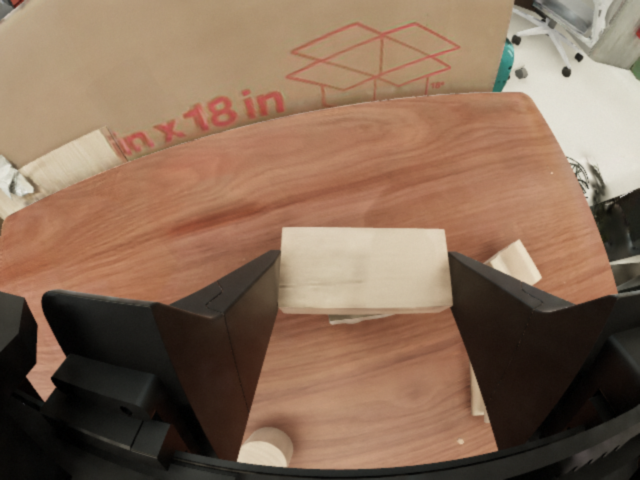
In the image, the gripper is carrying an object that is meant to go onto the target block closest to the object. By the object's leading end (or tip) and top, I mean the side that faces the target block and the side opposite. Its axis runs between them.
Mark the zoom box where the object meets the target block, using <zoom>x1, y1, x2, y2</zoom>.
<zoom>200, 150, 450, 400</zoom>
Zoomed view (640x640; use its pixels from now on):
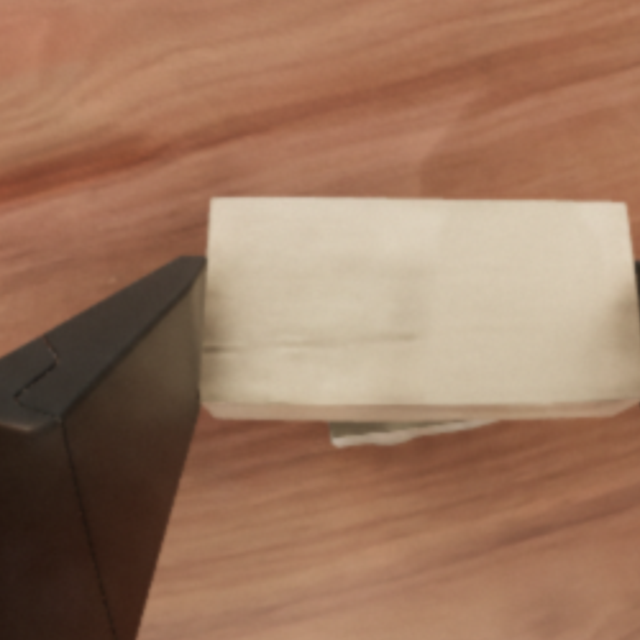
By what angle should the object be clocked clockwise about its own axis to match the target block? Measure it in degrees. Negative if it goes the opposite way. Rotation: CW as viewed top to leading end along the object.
-8
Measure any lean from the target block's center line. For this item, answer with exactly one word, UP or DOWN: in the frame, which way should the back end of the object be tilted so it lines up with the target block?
DOWN
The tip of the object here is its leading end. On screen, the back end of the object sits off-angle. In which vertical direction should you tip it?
Down
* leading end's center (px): [417, 325]
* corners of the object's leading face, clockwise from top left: [223, 234], [598, 237], [614, 416], [213, 418]
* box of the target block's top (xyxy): [306, 227, 528, 443]
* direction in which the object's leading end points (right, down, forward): [0.03, 0.37, 0.93]
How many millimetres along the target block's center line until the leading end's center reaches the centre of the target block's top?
Unclear from nearly end-on: about 0 to 5 mm. A side view would help.
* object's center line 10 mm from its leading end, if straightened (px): [425, 312]
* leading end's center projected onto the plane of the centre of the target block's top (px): [416, 327]
